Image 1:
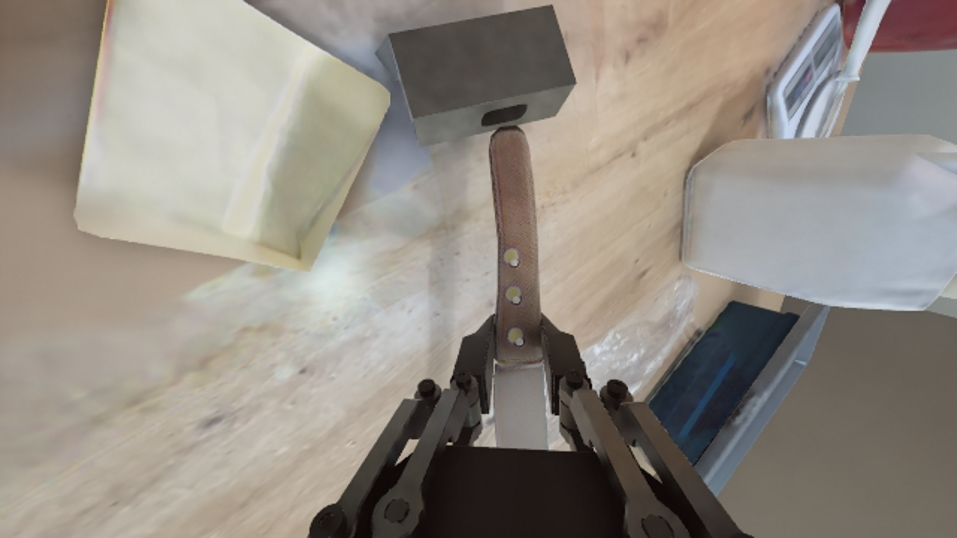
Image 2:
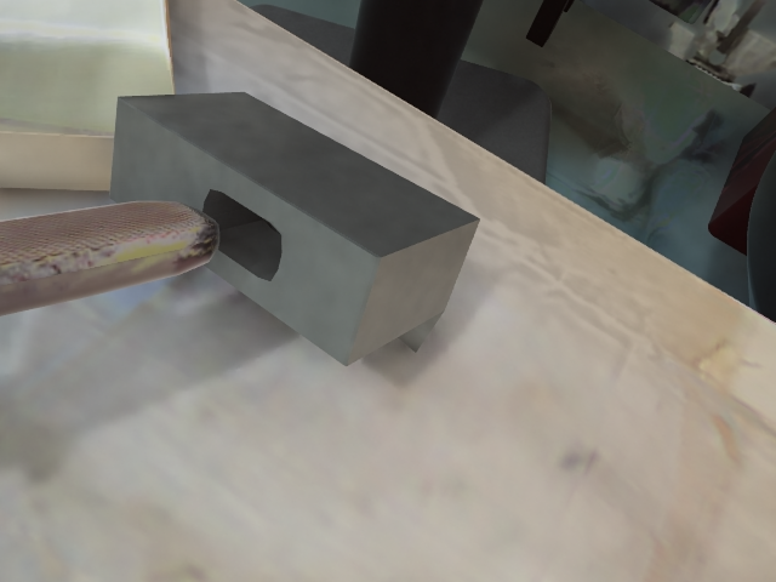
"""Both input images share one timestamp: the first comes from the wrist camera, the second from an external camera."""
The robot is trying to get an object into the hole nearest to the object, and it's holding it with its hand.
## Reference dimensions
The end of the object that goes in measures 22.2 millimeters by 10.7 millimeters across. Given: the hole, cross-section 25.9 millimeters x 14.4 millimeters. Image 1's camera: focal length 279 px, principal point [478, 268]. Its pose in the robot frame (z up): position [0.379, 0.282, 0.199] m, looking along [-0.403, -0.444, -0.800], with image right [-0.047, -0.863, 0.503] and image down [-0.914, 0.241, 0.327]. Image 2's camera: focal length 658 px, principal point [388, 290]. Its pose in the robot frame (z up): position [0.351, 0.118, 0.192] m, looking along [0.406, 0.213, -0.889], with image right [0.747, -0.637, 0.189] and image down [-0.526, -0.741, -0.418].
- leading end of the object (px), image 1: [507, 128]
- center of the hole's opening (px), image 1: [504, 115]
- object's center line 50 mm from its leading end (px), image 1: [513, 222]
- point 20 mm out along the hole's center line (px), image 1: [514, 150]
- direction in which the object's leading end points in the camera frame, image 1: [-0.07, -1.00, -0.02]
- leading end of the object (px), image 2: [207, 228]
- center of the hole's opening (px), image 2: [240, 234]
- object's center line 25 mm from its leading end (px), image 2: [89, 248]
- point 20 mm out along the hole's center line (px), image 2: [168, 253]
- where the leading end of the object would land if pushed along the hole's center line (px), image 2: [238, 221]
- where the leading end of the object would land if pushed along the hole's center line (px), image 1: [502, 112]
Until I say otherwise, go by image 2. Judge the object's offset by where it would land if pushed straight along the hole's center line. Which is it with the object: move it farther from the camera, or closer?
Move it farther from the camera, 0.7 mm.
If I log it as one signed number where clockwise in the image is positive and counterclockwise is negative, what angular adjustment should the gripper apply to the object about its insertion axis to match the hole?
9°
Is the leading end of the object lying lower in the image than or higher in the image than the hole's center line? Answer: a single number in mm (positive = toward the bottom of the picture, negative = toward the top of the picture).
-3.1
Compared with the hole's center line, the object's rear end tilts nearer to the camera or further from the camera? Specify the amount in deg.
further, 12°
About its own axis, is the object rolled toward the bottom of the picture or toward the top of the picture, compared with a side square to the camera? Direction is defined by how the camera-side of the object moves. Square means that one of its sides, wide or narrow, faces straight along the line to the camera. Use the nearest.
down
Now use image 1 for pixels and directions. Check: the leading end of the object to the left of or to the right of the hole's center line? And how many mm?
left, 0.2 mm
